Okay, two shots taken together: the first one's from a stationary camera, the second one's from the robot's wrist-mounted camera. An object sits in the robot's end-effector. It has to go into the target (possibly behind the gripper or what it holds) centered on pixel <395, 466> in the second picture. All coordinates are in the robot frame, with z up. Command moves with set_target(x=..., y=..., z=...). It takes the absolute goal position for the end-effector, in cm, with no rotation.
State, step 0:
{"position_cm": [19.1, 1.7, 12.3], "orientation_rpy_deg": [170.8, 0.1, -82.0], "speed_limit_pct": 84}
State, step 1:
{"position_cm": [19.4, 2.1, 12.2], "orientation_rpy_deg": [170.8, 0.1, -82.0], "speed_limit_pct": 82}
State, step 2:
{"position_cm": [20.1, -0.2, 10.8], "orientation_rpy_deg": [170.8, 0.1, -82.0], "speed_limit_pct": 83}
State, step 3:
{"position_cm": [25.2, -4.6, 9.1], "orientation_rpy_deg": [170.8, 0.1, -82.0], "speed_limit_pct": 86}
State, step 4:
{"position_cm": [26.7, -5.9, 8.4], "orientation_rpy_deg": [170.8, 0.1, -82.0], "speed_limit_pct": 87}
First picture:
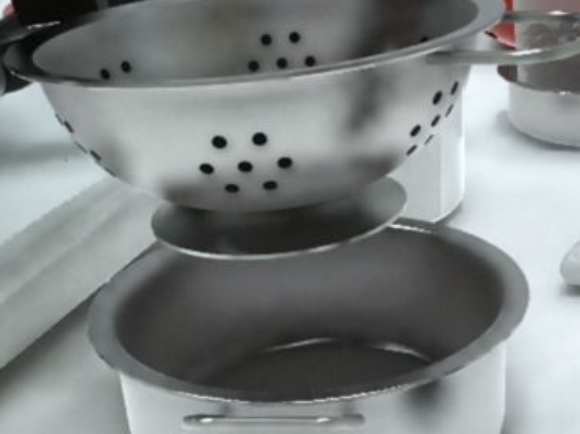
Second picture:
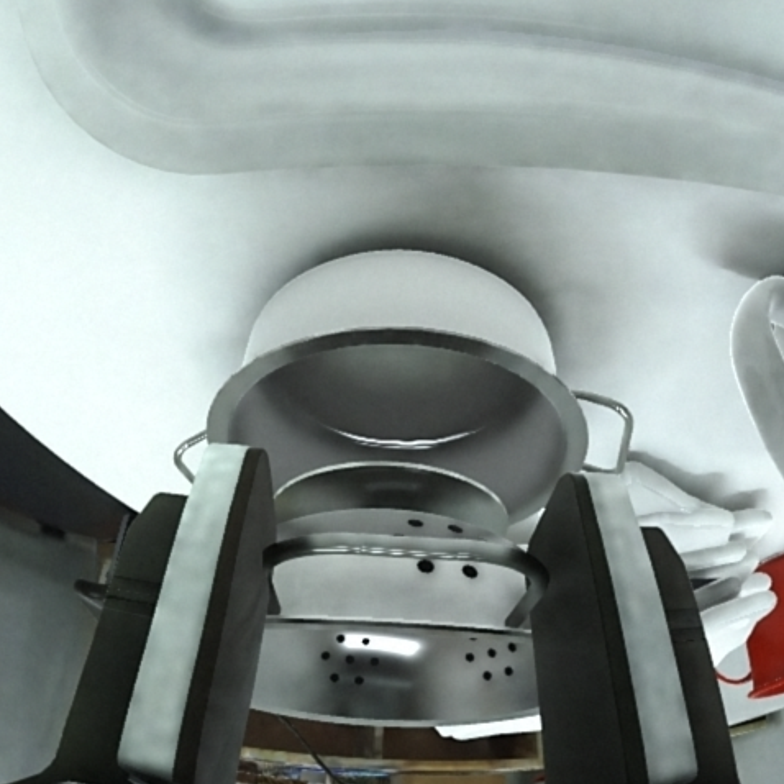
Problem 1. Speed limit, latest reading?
87%
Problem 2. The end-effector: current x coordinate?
26.7 cm
